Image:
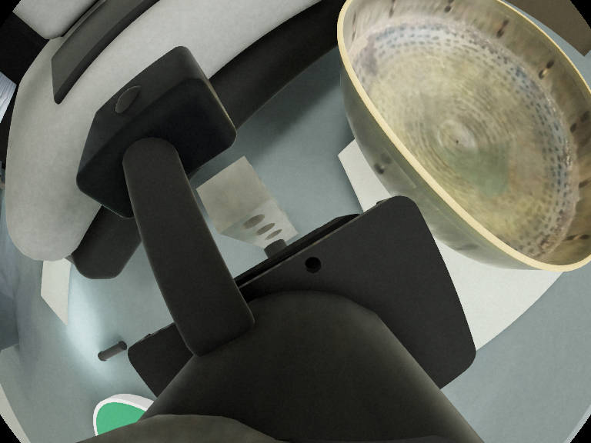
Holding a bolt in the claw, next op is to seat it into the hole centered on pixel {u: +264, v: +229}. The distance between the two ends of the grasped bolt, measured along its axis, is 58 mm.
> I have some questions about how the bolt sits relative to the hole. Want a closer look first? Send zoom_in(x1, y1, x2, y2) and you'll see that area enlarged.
zoom_in(200, 170, 300, 270)
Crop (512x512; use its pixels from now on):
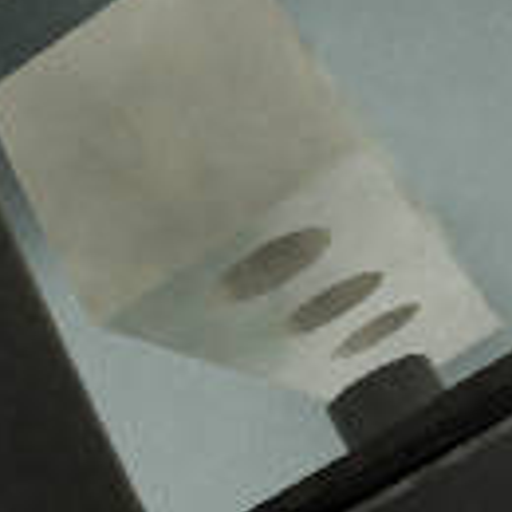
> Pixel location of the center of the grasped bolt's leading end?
(375, 385)
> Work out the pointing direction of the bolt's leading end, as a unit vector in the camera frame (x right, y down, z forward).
[-0.51, -0.82, 0.28]
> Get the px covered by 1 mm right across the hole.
6.9
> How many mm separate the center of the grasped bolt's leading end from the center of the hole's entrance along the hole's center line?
15.6 mm
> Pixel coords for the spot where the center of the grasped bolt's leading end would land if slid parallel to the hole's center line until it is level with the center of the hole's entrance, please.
(318, 288)
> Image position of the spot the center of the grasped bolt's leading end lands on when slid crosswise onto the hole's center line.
(386, 395)
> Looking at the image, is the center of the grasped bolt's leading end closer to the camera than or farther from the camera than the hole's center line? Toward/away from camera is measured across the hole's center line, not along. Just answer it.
Closer
